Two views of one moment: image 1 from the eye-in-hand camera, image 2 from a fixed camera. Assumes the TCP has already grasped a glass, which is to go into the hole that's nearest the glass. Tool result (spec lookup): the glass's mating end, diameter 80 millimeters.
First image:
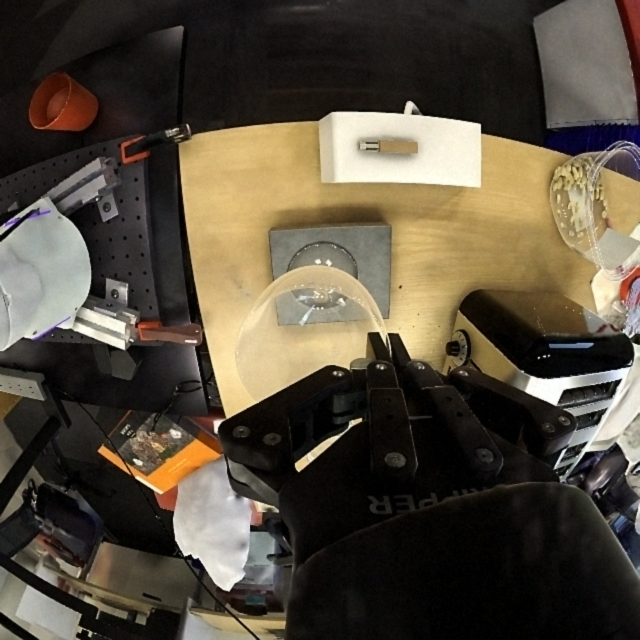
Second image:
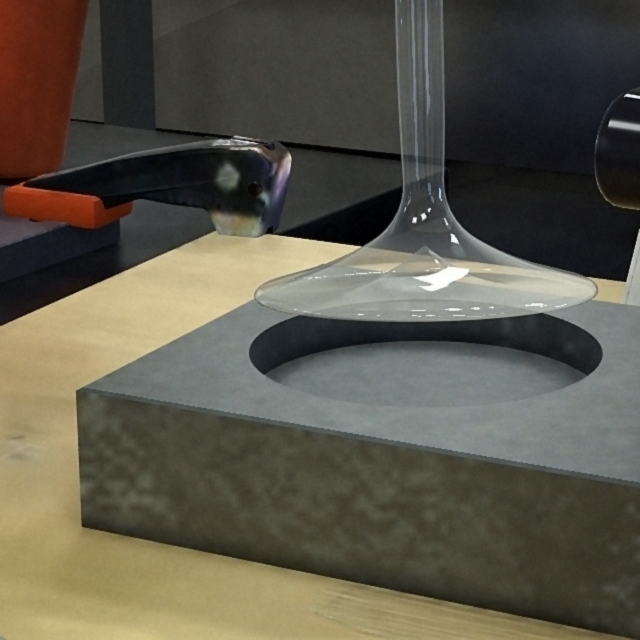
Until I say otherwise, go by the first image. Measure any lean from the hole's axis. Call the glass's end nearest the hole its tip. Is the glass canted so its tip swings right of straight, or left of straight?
Right
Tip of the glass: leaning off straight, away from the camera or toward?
Away
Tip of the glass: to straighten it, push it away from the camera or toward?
Toward
